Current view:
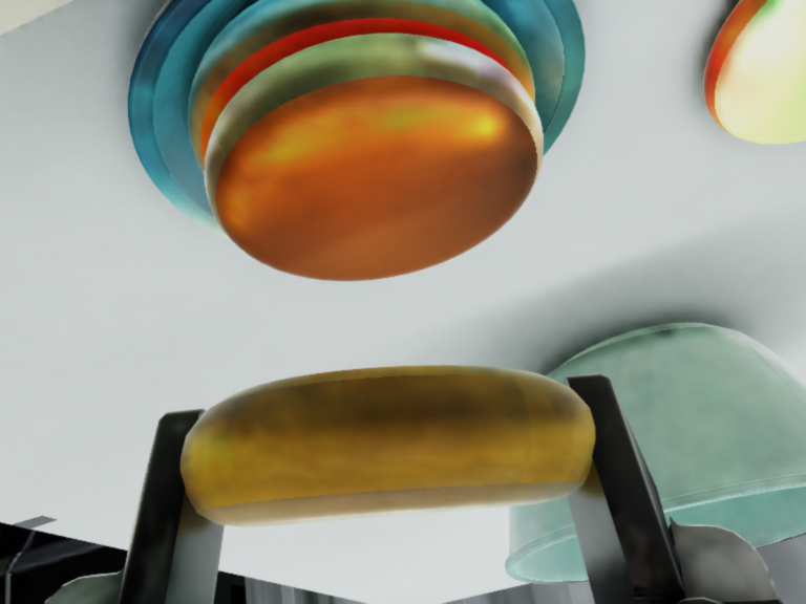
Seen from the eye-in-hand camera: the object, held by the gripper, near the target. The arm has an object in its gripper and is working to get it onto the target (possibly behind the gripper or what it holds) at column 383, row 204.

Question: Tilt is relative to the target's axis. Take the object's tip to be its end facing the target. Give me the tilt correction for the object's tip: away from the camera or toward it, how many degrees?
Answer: Away from the camera, 13°
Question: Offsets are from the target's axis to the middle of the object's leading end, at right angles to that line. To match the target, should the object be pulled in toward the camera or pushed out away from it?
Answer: Pushed out
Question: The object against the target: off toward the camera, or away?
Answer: toward the camera
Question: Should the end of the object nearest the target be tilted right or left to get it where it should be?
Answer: left
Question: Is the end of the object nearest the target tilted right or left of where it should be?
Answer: right
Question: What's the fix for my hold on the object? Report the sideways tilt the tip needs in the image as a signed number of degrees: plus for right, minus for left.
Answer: -6°
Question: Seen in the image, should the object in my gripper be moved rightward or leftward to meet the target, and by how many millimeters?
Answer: Rightward, 5 mm
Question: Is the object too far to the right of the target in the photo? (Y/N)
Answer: N
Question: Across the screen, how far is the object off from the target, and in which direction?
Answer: 5 mm to the left
